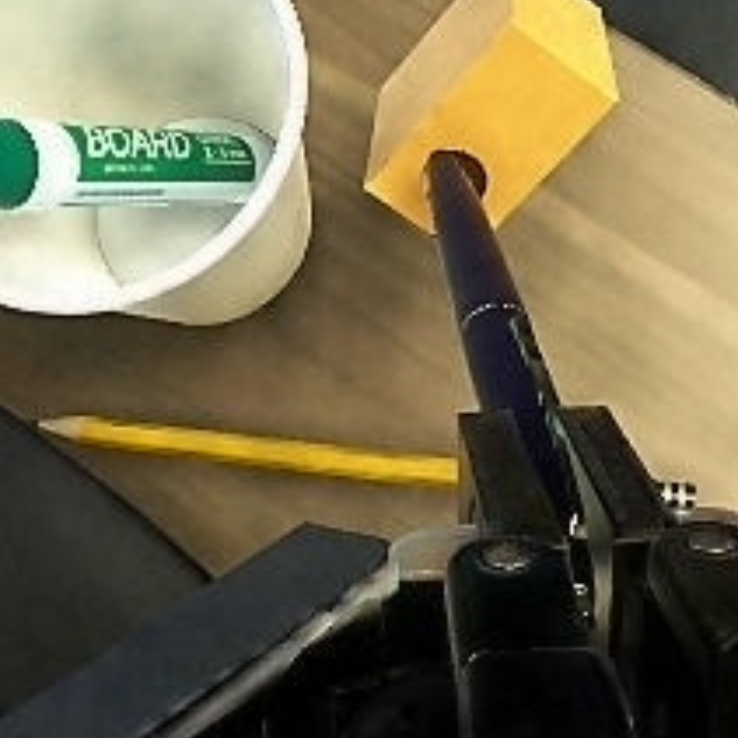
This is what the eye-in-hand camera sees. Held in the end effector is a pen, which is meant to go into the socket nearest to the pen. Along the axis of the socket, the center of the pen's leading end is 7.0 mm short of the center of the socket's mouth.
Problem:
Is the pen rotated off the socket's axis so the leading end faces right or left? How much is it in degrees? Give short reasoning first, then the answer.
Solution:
Leading end at (440, 160)
50 mm back along its center line: (476, 273)
If it were straight, that would be at (430, 306)
The difference has a component of 44.0 px right
At about 6.19 px/mm, that's 44.0 / 6.19 = 7.1 mm
Its back end leans asin(7.1 / 50) = 8° that way, so its leading end points left
So: 8 degrees left
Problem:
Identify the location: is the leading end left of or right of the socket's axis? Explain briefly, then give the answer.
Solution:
Leading end at (440, 160), socket at (453, 180)
Gap along the axis ≈ 7.0 mm
Pushed straight in, it lands at (441, 144)
Its miss has a component of 13.9 px left
Scale that way ≈ 5.01 px/mm
Offset = 13.9 / 5.01 = 2.8 mm
So: Left
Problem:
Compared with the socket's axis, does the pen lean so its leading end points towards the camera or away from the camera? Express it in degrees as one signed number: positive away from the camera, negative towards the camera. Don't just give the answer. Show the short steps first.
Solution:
Leading end at (440, 160)
50 mm back along its center line: (476, 273)
If it were straight, that would be at (430, 306)
The difference has a component of 32.4 px towards the camera
At about 5.16 px/mm, that's 32.4 / 5.16 = 6.3 mm
Its back end leans asin(6.3 / 50) = 7° that way, so its leading end points away from the camera
So: 7
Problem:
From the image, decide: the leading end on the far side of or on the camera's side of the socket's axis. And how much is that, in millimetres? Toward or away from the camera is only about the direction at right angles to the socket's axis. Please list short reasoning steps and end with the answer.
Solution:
Leading end at (440, 160), socket at (453, 180)
Gap along the axis ≈ 7.0 mm
Pushed straight in, it lands at (441, 144)
Its miss has a component of 35.5 px towards the camera
Scale that way ≈ 4.4 px/mm
Offset = 35.5 / 4.4 = 8.1 mm
So: 8.1 mm to the camera's side
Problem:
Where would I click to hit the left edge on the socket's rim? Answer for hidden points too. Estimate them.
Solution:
(419, 178)
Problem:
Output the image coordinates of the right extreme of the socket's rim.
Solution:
(487, 182)
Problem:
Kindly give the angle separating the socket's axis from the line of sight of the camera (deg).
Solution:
29
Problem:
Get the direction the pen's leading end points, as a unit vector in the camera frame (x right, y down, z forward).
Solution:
[-0.01, -0.49, 0.87]
